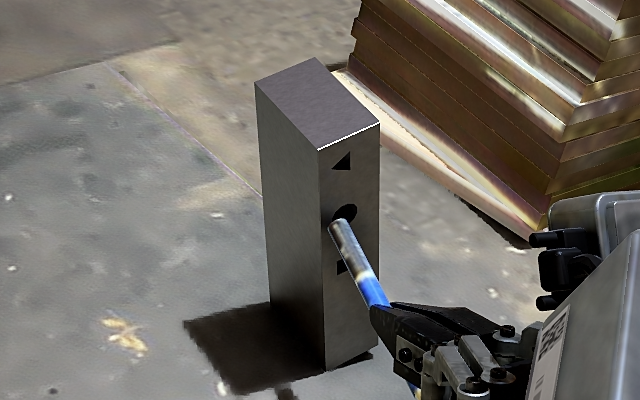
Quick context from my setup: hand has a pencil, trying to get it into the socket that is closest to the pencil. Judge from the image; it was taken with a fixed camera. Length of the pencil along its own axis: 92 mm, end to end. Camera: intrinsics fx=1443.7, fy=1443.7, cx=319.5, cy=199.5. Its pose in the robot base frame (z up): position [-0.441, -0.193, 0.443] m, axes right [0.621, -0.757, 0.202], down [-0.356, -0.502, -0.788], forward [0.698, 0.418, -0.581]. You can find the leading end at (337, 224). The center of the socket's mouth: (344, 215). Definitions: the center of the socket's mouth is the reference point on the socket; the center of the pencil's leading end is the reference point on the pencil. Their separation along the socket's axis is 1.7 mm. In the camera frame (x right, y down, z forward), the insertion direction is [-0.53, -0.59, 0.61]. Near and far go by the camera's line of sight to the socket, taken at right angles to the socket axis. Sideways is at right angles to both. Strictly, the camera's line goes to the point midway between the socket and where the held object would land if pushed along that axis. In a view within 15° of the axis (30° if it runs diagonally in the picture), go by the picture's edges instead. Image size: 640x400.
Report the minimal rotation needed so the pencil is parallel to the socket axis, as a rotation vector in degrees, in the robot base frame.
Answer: [-13, 4, 5]
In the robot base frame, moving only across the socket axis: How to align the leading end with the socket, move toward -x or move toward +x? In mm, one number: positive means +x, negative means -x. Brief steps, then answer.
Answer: Move to the right ≈ 4.7 mm, along [0.70, -0.22, 0.68]
Move further from the camera ≈ 1.1 mm, along [0.65, -0.21, -0.73]
x: 4.7 × 0.7 + 1.1 × 0.65 = 4.0 mm
Answer: 4.0
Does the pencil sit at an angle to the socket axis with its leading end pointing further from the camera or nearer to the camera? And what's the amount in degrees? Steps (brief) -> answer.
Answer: If it were straight, the pencil would be seen about 54° from end-on
It's seen about 61° from end-on
Its rear end leans 61 - 54 = 7° further from the camera, so its leading end points nearer to the camera
Answer: nearer, 7°
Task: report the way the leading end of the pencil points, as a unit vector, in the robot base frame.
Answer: [0.38, 0.90, 0.23]
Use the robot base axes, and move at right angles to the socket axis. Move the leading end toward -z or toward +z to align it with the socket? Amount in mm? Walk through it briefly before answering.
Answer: Move to the right ≈ 4.7 mm, along [0.70, -0.22, 0.68]
Move further from the camera ≈ 1.1 mm, along [0.65, -0.21, -0.73]
z: 4.7 × 0.68 + 1.1 × -0.73 = 2.4 mm
Answer: +z, 2.4 mm
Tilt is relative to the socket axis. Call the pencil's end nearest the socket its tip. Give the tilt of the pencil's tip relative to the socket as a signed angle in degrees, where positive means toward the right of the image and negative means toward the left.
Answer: +13°
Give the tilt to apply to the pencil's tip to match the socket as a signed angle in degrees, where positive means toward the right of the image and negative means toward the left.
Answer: -13°
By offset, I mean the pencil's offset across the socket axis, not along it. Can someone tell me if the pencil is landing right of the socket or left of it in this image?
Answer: It's landing left of it.
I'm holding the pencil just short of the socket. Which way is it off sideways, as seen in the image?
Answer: Left.
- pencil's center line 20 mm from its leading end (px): (357, 264)
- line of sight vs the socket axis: 53°
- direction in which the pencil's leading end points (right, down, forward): [-0.40, -0.77, 0.50]
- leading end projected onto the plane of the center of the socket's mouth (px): (334, 222)
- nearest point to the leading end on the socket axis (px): (347, 218)
